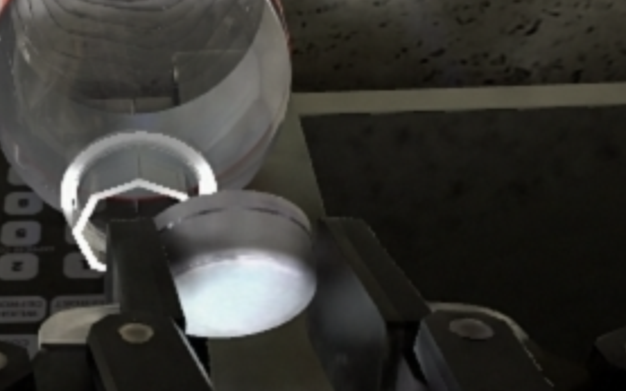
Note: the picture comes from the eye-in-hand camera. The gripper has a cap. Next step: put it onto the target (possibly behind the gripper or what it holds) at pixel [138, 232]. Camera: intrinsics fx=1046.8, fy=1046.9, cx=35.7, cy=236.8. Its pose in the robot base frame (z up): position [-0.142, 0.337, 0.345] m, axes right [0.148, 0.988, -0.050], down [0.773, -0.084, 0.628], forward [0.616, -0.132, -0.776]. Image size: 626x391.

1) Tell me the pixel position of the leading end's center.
[223, 238]
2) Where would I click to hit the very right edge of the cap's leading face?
[311, 229]
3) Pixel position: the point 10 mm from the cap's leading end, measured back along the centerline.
[231, 290]
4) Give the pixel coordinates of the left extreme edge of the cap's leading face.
[138, 247]
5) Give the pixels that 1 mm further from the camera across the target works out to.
4.4
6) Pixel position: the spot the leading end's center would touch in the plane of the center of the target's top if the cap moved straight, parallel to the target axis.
[218, 202]
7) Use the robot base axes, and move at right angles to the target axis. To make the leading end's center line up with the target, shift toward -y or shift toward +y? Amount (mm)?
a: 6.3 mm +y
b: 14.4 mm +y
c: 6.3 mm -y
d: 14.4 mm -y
d
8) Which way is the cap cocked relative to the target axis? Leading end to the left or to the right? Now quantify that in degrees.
left, 1°
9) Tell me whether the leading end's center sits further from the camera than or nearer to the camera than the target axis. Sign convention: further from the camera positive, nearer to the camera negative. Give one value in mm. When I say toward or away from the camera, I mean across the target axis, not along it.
-5.0
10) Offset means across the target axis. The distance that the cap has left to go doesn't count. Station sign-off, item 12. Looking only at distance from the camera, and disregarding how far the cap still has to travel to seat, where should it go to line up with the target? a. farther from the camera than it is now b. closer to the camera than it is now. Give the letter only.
a
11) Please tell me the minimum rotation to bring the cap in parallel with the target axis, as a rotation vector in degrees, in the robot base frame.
[2, -17, 0]
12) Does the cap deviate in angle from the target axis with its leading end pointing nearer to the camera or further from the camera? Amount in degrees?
nearer, 17°
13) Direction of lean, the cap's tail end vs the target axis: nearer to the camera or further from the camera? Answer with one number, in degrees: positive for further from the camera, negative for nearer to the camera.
17
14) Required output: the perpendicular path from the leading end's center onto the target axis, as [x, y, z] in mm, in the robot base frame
[5.1, -14.4, 0.0]
